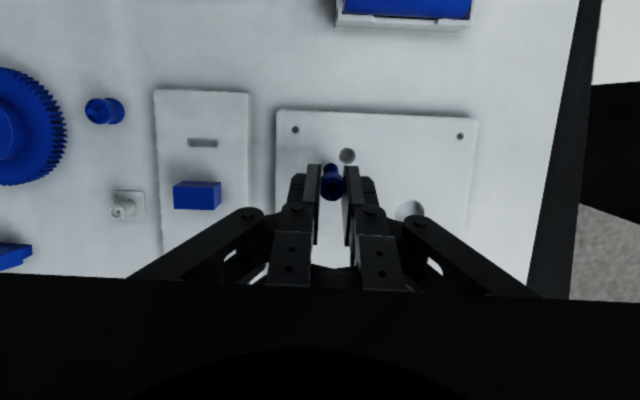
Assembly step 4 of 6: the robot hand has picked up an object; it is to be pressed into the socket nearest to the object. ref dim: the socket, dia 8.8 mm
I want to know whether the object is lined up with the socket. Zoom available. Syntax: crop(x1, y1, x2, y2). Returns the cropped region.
crop(270, 120, 370, 220)
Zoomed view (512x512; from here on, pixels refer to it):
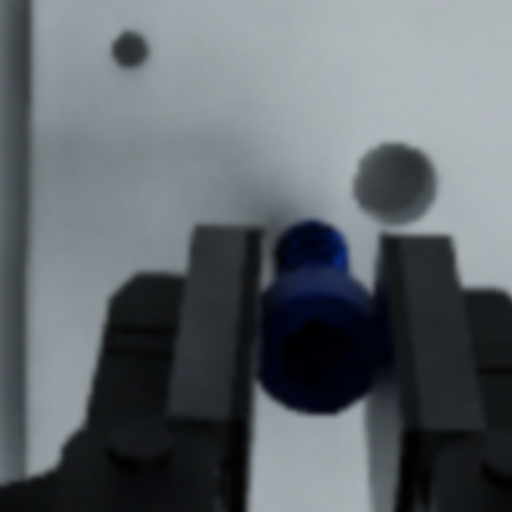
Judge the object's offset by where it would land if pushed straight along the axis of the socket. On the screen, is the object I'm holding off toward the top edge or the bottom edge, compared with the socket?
bottom
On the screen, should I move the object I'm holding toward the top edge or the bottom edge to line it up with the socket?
top
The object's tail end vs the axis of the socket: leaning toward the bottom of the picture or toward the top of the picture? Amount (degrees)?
10.1 deg down
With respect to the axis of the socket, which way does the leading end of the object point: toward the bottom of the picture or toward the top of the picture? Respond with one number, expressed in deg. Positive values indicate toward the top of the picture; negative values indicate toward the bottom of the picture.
10.1
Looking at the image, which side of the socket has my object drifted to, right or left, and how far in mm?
Left, 9.2 mm
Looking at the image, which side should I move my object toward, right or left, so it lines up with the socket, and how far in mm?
Right, 9.2 mm
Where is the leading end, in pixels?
[311, 255]
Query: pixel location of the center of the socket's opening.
[395, 184]
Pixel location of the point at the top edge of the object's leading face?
[311, 219]
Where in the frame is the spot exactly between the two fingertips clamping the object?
[317, 352]
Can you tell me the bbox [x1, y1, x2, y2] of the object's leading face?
[273, 219, 348, 291]
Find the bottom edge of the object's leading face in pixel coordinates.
[310, 291]
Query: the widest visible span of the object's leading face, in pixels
76
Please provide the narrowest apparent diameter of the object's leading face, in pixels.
70
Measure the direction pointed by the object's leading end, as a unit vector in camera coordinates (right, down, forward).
[0.00, -0.41, 0.91]
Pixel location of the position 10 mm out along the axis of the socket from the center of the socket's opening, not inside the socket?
[403, 196]
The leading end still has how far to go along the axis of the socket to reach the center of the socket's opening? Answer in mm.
Unclear from nearly end-on: roughly 0 to 7 mm. A look from the side would help.
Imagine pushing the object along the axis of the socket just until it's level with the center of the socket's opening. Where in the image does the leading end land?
[309, 250]
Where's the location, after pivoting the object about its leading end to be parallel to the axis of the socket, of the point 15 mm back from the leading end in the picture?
[317, 280]
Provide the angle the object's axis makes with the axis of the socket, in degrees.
10.2
